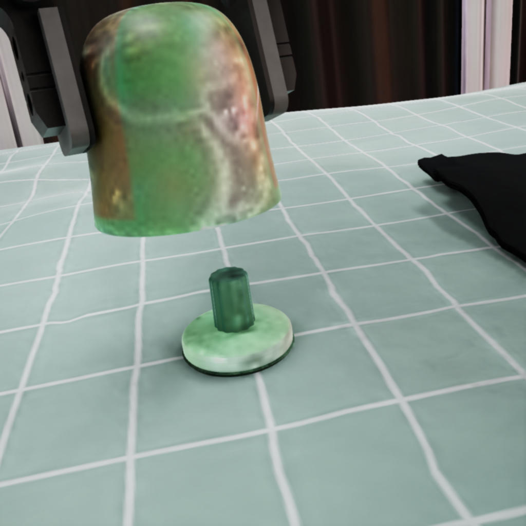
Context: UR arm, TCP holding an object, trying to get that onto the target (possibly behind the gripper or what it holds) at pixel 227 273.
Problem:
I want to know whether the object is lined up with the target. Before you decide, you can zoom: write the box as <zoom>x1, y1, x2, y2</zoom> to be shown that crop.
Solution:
<zoom>40, 50, 360, 370</zoom>
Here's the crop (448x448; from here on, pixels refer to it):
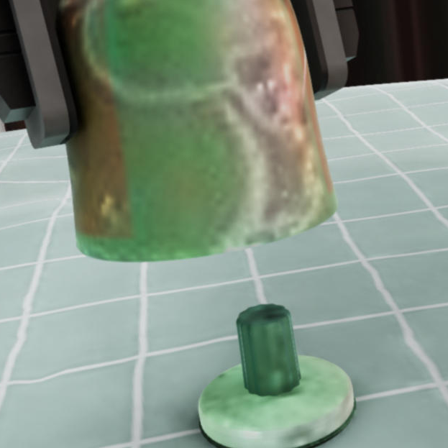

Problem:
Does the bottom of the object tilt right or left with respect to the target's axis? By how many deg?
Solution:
0 degrees

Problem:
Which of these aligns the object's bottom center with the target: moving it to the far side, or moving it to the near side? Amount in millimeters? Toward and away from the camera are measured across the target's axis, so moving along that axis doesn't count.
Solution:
3.3 mm to the near side

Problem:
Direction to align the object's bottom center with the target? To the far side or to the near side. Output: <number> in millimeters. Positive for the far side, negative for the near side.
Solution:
-3.3

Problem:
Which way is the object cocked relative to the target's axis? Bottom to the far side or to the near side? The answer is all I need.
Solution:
near side
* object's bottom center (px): (209, 225)
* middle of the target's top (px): (262, 313)
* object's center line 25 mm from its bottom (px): (191, 117)
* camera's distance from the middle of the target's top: 22.1 cm
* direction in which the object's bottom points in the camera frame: [0.13, 0.95, 0.30]
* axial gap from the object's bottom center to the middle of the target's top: 22.5 mm
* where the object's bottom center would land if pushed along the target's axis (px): (223, 313)
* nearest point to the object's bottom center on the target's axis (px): (249, 224)
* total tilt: 6 degrees
